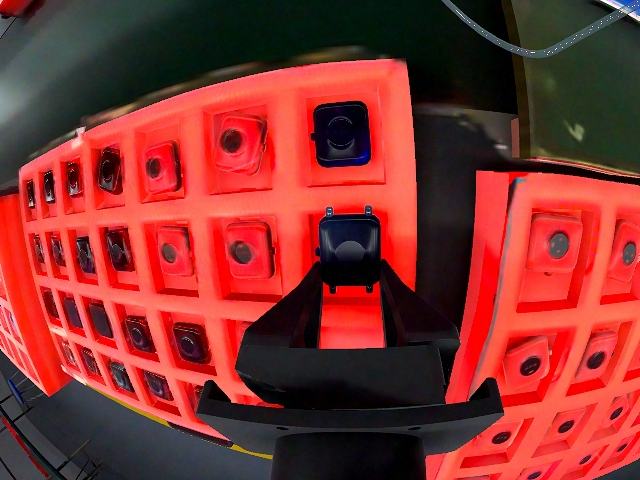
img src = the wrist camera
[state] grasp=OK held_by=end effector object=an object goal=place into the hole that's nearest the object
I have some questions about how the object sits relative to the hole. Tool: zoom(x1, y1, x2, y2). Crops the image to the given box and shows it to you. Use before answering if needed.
zoom(210, 100, 460, 350)
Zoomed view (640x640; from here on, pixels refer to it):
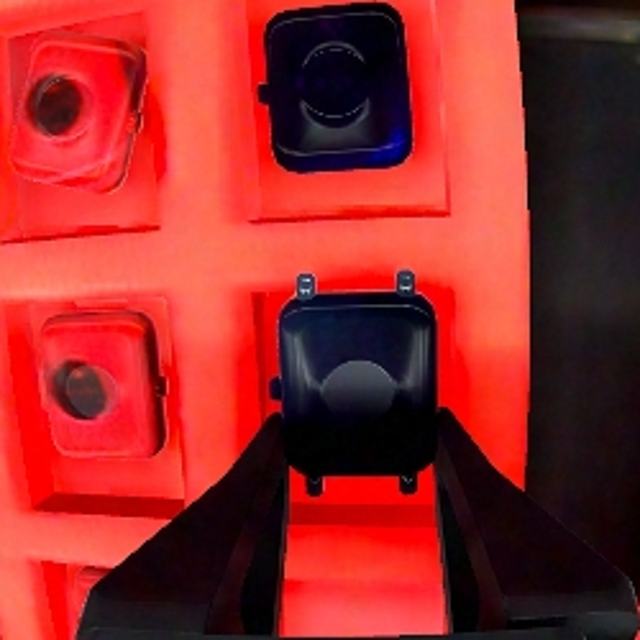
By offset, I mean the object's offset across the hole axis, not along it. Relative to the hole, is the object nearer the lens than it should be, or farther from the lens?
Nearer
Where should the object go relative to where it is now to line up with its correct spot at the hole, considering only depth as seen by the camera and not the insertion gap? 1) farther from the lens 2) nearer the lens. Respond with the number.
1
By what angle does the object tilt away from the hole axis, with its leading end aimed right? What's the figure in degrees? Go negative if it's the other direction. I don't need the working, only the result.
-6
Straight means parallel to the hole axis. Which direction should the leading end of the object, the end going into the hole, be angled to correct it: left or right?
right
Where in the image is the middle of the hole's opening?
[356, 413]
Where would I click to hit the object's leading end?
[359, 381]
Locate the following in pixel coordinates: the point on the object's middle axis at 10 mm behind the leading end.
[359, 393]
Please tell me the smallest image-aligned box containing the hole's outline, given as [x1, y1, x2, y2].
[250, 286, 455, 528]
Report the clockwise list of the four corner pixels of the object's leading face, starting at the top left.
[277, 292], [434, 287], [435, 465], [287, 468]
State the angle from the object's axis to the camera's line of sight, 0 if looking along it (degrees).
15°
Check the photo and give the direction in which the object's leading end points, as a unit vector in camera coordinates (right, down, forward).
[0.10, -0.22, 0.97]
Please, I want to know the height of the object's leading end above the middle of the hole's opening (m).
0.012 m
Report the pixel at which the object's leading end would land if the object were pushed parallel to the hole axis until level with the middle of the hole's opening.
[364, 368]
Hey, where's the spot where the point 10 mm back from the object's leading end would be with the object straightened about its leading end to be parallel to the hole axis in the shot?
[354, 393]
